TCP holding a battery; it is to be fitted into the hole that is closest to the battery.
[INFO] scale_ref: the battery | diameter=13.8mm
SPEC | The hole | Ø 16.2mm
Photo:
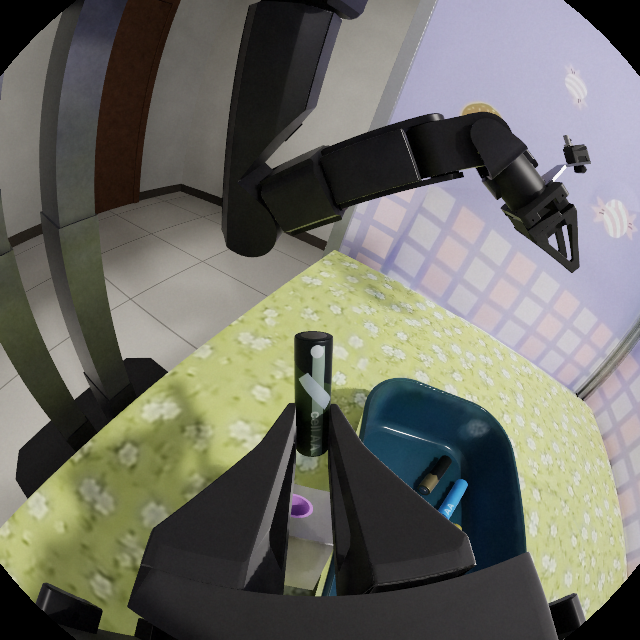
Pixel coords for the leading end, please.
(312, 449)
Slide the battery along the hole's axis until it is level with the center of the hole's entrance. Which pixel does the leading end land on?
(293, 511)
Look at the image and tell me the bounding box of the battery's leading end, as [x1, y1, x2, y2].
[297, 441, 327, 459]
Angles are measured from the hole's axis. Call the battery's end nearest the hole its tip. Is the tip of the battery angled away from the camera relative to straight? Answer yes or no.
yes
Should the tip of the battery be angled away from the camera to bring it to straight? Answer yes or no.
no
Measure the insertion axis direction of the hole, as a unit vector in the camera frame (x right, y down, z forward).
[-0.25, 0.97, -0.01]
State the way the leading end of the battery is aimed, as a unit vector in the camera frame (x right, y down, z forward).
[-0.02, 0.98, 0.21]
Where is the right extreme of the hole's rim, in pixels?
(309, 509)
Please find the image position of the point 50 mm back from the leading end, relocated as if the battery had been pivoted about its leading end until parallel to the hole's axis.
(343, 336)
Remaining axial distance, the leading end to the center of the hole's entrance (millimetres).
36 mm
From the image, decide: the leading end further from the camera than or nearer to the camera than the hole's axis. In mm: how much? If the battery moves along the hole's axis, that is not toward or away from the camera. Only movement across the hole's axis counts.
Nearer, 6 mm
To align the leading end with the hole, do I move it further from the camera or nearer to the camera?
Further
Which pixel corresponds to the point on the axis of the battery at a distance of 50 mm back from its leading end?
(313, 336)
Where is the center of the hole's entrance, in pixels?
(293, 505)
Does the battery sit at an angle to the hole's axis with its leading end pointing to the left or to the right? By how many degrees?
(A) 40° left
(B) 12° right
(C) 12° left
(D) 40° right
B
